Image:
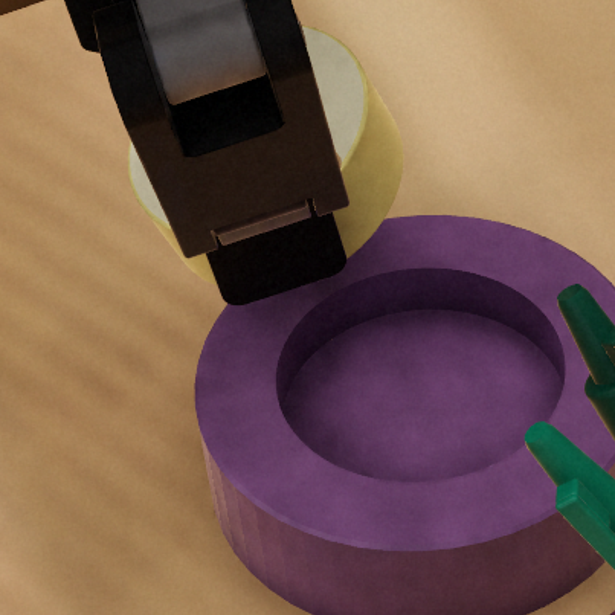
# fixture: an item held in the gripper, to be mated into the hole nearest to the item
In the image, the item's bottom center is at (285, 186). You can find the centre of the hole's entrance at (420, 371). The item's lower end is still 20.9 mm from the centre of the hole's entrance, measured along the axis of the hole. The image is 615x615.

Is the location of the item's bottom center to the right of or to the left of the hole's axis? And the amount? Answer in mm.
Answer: Left, 19.7 mm

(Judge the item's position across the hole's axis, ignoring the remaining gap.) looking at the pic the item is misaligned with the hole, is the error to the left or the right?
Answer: to the left

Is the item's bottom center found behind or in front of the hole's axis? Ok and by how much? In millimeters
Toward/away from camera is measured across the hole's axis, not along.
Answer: Behind, 28.7 mm

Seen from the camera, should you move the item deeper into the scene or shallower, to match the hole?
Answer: Shallower

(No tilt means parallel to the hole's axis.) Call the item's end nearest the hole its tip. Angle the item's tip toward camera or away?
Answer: toward

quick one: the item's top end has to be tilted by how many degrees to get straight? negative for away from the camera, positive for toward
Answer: -8°

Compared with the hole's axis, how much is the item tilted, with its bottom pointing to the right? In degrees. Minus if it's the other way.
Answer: +17

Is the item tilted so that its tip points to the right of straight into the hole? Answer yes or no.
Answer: yes
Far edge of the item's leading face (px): (271, 91)
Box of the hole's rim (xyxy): [275, 268, 565, 481]
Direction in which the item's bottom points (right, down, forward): [0.36, 0.51, 0.78]
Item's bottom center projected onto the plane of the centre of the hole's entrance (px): (297, 269)
